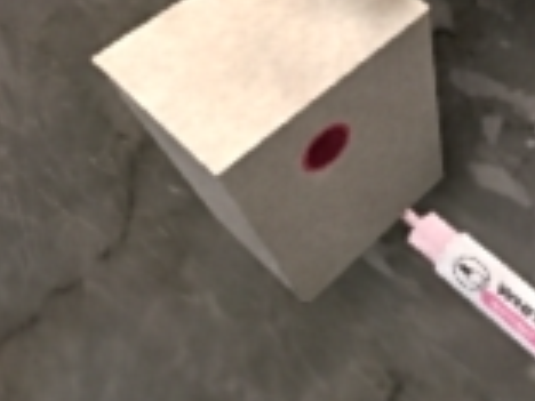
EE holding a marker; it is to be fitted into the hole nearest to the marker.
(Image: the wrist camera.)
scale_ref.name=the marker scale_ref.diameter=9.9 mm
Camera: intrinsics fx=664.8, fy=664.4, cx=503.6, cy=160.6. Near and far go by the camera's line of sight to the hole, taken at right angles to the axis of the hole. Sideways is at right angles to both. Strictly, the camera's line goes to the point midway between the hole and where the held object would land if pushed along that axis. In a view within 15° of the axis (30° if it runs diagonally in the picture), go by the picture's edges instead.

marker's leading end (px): [402, 210]
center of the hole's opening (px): [326, 147]
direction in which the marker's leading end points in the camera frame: [-0.76, -0.58, 0.29]
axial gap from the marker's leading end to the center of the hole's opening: 25.2 mm
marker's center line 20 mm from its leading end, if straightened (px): [469, 268]
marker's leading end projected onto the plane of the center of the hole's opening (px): [324, 144]
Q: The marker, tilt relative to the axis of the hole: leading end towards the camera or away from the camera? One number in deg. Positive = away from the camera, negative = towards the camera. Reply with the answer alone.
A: -1.1
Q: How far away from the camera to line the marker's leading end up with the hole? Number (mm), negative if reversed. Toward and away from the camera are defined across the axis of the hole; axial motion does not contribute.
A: 1.6
